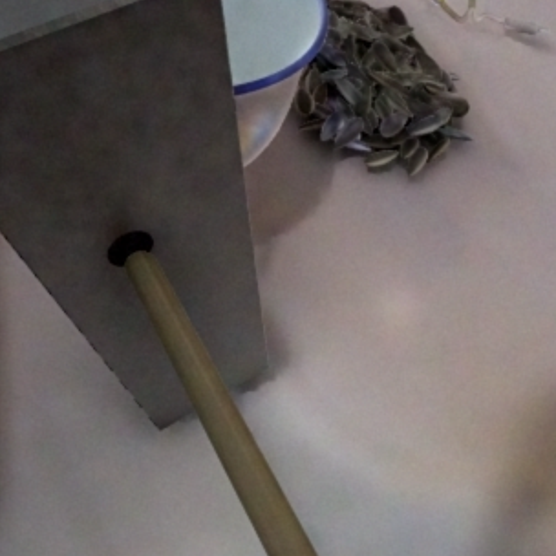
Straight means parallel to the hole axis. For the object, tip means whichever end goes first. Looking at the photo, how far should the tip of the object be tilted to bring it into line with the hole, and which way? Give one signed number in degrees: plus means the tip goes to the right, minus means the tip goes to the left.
-4°

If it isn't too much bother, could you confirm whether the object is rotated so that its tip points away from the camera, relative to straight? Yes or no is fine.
No

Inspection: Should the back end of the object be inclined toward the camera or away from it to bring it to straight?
The back end should be inclined 3° toward the camera.
